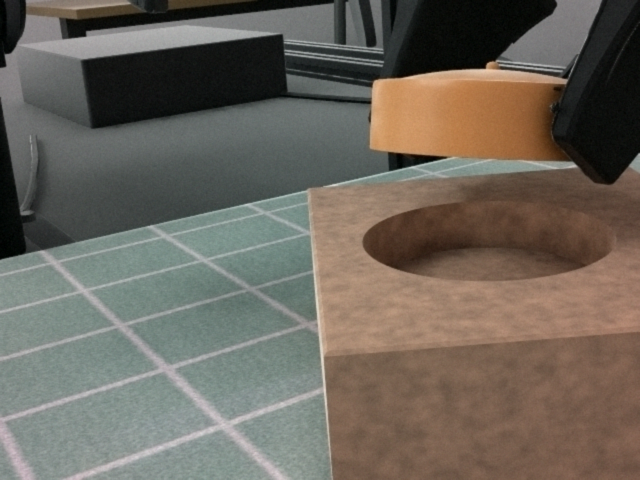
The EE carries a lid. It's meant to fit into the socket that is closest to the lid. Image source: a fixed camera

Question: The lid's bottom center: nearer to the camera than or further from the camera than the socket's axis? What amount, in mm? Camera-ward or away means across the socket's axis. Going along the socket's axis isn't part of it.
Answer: 13.7 mm further
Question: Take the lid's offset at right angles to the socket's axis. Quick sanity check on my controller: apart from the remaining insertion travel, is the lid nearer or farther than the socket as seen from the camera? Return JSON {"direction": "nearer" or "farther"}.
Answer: {"direction": "farther"}
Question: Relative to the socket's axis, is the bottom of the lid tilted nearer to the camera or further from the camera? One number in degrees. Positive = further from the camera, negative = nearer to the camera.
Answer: -11
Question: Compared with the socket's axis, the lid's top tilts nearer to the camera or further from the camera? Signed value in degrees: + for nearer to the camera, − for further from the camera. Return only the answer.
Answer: -11
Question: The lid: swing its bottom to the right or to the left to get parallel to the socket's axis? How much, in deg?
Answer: 4 degrees right
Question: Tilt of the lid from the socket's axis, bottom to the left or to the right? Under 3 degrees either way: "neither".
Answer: left
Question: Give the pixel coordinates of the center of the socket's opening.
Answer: [486, 236]
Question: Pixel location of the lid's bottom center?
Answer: [487, 153]
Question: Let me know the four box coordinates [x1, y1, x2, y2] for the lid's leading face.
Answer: [369, 147, 610, 161]
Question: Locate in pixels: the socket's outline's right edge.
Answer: [615, 234]
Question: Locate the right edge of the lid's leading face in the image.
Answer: [609, 159]
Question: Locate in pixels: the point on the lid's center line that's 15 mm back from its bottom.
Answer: [490, 95]
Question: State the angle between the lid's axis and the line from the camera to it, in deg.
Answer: 88
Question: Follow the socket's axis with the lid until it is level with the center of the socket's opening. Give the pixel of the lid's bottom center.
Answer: [487, 219]
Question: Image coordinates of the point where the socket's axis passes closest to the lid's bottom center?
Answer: [485, 166]
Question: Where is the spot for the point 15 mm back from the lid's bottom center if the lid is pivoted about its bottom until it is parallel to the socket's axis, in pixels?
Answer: [486, 96]
